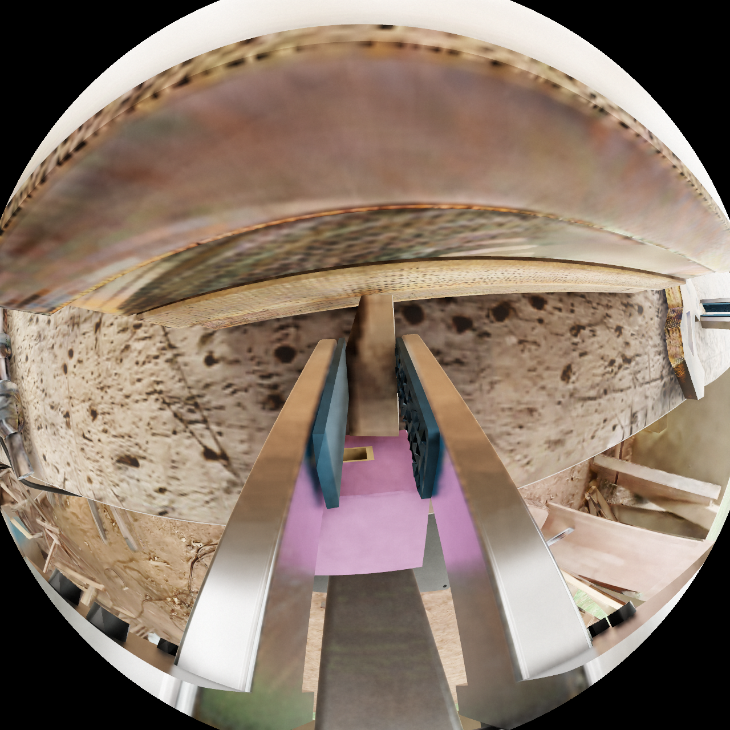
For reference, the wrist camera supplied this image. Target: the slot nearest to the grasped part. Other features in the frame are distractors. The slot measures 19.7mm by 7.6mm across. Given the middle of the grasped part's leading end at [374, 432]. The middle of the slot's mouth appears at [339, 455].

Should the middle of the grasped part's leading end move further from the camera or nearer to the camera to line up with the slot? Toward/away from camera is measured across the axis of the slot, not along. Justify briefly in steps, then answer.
Leading end at [374, 432], slot at [339, 455]
Gap along the axis ≈ 5.1 mm
Pushed straight in, it lands at [375, 444]
Its miss has a component of 7.8 px further from the camera
Scale that way ≈ 1.43 px/mm
Offset = 7.8 / 1.43 = 5.5 mm
=> Nearer

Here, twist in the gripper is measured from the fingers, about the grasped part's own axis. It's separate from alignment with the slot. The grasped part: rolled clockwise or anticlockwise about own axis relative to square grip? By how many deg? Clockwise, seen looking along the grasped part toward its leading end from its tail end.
Clockwise, 8°

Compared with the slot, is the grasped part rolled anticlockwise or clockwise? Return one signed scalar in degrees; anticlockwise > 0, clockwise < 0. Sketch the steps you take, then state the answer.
Across its leading end, its midline runs from [351, 432] to [399, 432]
Matched to the slot, that would run from [350, 434] to [398, 430]
So it's rolled about 11° clockwise
=> -11

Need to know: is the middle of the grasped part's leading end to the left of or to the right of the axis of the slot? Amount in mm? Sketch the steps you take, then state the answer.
Leading end at [374, 432], slot at [339, 455]
Gap along the axis ≈ 5.1 mm
Pushed straight in, it lands at [375, 444]
Its miss has a component of 37.0 px to the right
Scale that way ≈ 2.7 px/mm
Offset = 37.0 / 2.7 = 13.7 mm
=> Right, 13.7 mm

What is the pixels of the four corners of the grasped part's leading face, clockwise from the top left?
[352, 428], [399, 429], [398, 436], [349, 436]

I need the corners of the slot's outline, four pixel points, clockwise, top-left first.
[313, 451], [366, 447], [367, 459], [311, 462]

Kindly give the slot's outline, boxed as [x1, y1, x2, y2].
[311, 447, 367, 462]

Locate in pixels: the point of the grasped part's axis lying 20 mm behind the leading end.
[371, 381]

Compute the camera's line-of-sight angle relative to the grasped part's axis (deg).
62°

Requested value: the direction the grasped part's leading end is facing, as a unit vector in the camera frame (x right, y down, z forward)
[0.06, 0.97, 0.24]

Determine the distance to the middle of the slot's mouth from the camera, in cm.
10.0 cm

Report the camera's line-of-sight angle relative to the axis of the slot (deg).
57°

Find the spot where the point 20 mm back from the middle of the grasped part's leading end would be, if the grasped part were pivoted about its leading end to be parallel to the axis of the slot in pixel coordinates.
[371, 381]

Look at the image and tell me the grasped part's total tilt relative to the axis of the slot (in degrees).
1°
